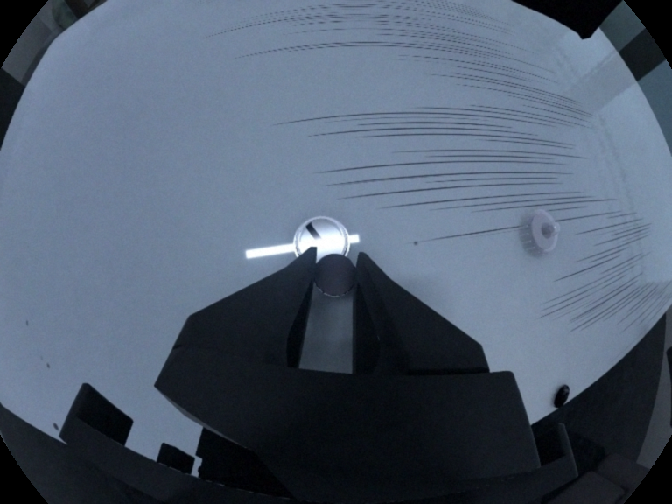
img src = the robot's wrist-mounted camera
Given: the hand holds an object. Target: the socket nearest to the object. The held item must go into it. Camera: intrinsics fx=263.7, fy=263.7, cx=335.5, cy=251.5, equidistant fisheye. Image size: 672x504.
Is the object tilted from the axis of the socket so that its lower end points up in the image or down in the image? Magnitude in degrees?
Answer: Unclear from this view: probably between 14.0° up and 21.0° down. A closer look or another angle would help.

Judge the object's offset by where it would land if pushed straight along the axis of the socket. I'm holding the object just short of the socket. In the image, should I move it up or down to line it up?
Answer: up

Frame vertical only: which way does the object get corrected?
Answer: Toward the top

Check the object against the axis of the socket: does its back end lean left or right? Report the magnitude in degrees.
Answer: Can't tell exactly from this view: probably between 4.0° left and 31.0° right. I'd look again from closer, or from another side.

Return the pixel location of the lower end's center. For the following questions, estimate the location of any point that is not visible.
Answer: [334, 275]

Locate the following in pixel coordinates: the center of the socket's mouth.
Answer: [321, 240]

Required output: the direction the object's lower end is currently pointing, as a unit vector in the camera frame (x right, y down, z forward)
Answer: [-0.06, 0.29, 0.96]

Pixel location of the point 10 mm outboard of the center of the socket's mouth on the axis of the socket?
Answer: [320, 237]

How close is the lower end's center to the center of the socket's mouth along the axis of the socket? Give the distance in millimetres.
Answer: Hard to tell from nearly end-on: about 1 to 15 mm. A look from the side would settle it.

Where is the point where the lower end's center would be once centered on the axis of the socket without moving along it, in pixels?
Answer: [321, 238]

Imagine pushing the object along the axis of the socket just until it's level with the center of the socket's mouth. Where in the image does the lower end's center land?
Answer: [334, 276]
